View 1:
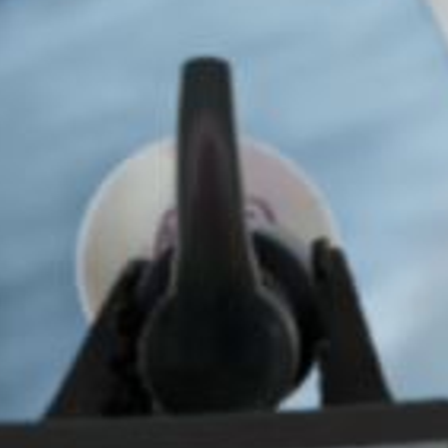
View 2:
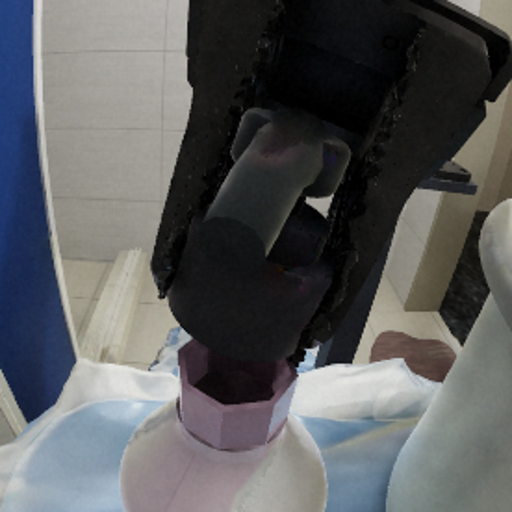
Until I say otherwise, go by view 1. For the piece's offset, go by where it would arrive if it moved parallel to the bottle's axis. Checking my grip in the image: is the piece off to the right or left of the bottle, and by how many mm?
Right, 3.3 mm

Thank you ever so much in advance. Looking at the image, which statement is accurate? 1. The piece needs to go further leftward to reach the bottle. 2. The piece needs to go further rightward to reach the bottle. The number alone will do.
1

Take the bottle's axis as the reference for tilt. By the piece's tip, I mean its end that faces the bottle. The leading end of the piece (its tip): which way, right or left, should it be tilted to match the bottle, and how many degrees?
Left, 12.3°

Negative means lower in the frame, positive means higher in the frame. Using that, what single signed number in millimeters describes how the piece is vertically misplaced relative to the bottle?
-8.8 mm

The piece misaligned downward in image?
Yes

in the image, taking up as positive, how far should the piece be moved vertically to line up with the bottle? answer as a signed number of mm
+8.8 mm

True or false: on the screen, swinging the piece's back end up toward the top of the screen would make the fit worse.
False

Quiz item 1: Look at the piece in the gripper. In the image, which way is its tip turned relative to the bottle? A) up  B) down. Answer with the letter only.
A
